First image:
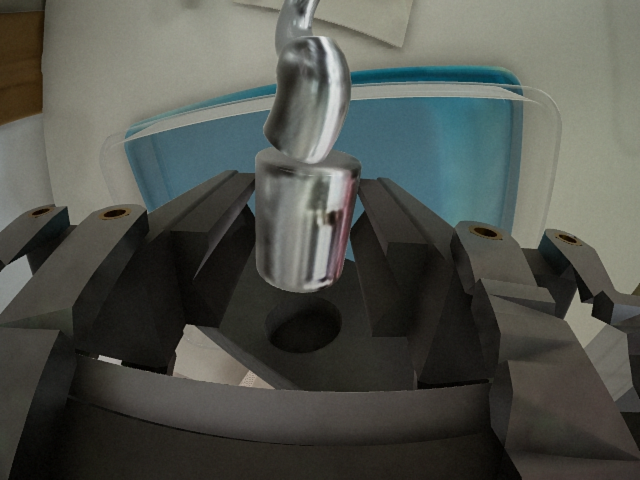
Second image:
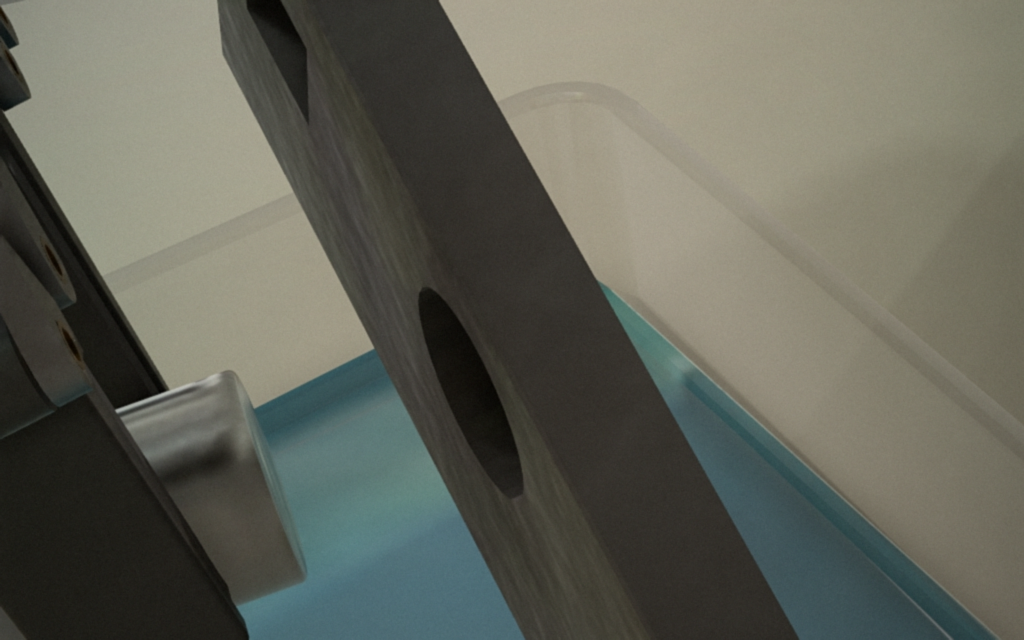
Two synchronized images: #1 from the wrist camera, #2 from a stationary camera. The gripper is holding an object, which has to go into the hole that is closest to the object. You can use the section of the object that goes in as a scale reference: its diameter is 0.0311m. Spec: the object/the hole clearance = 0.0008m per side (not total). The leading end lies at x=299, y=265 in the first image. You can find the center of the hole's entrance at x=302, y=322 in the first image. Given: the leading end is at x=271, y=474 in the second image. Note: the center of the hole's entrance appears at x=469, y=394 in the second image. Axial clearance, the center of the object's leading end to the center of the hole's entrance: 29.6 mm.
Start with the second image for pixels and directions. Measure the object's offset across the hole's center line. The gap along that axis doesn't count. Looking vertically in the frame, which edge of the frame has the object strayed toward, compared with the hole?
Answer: The top edge
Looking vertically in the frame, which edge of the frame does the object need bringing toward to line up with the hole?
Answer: The bottom edge
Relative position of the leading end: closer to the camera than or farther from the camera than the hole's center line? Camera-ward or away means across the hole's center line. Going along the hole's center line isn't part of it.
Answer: farther
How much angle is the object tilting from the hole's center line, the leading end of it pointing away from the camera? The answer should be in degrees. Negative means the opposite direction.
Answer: -10
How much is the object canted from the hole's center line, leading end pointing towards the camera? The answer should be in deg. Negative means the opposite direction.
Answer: 10
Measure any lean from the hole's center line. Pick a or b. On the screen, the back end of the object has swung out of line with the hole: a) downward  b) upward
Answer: b
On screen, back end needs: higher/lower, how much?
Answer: Lower, 4°
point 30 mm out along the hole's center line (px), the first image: x=292, y=265
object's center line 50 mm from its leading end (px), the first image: x=312, y=124
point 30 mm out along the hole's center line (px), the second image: x=273, y=481
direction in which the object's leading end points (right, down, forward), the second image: [0.94, -0.33, 0.06]
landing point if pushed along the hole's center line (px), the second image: x=463, y=388
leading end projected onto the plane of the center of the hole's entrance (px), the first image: x=308, y=321
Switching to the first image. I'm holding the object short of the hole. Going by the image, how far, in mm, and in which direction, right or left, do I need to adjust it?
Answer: 2 mm, left
